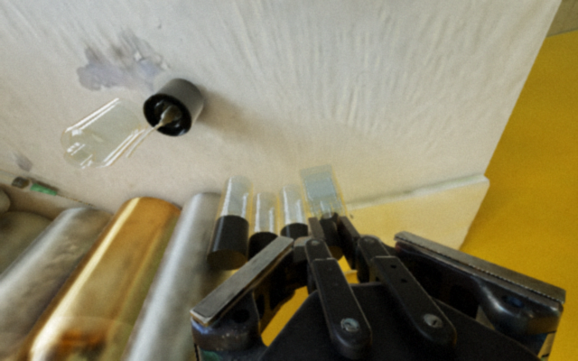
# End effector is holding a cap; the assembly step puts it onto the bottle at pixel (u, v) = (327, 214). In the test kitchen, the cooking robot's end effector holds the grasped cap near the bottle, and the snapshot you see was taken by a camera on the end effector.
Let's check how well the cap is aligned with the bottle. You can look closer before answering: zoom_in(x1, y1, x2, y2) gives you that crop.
zoom_in(250, 190, 350, 290)
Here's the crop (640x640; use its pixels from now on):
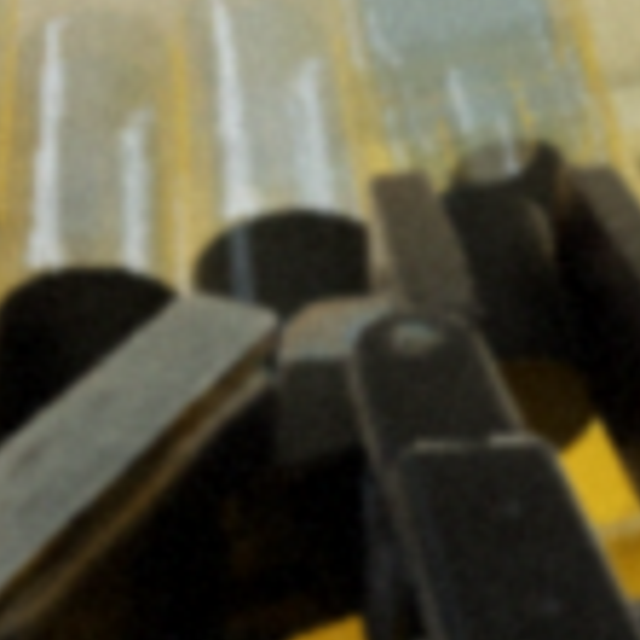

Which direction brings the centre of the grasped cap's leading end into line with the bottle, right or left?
right

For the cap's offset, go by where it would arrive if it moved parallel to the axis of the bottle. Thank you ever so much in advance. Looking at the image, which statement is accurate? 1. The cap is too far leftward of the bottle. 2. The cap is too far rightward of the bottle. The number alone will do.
1

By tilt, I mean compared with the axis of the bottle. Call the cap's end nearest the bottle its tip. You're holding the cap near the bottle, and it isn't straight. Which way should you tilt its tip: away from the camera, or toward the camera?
toward

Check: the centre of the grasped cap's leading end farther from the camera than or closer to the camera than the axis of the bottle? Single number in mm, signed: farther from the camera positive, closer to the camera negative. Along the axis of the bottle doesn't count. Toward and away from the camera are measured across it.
-5.9

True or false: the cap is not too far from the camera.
True

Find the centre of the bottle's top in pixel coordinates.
(491, 153)

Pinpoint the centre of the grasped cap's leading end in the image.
(471, 239)

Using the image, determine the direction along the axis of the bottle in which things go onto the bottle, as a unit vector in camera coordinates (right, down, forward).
[-0.07, -0.63, 0.77]

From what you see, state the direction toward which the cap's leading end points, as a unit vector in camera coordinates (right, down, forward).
[-0.04, -0.53, 0.85]

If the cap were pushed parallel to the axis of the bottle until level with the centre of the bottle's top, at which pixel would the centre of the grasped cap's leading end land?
(446, 134)

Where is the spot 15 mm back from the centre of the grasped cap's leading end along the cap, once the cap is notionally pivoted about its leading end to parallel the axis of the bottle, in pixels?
(495, 340)
